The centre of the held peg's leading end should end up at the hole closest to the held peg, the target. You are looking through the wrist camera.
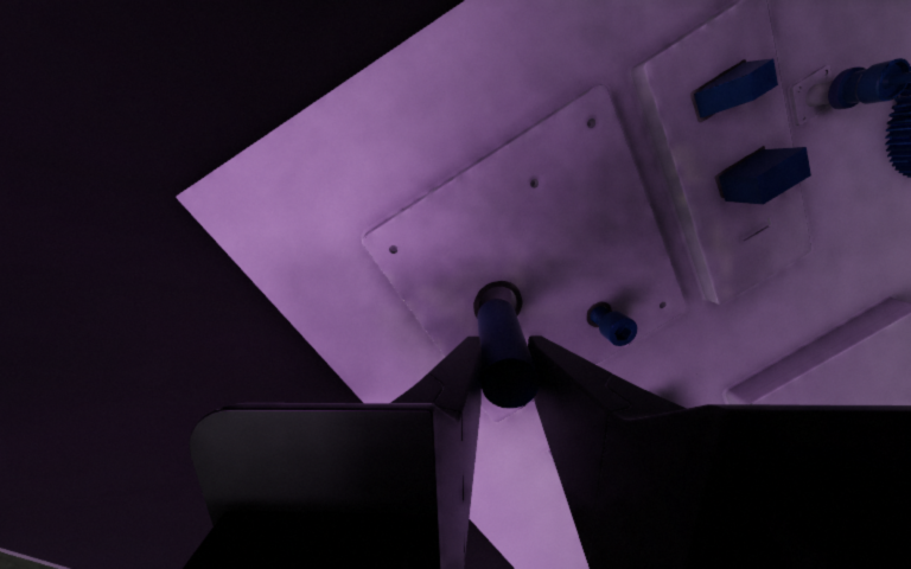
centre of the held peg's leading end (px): [496, 316]
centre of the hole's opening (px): [498, 304]
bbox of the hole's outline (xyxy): [479, 286, 516, 322]
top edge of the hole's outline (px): [498, 286]
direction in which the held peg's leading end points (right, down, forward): [0.04, -0.29, 0.96]
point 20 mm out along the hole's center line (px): [511, 324]
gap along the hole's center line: 7 mm
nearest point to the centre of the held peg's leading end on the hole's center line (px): [502, 311]
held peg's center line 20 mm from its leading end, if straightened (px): [510, 338]
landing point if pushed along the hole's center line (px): [492, 309]

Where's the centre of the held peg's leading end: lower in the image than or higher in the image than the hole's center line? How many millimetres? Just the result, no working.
lower, 2 mm

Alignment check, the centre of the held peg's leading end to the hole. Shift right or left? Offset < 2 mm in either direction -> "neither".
right

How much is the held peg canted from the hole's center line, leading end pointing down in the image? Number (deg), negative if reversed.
2

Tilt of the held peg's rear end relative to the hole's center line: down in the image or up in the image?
up

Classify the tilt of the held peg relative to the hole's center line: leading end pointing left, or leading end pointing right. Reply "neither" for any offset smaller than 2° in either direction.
right

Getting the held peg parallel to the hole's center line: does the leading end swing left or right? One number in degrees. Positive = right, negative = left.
-10
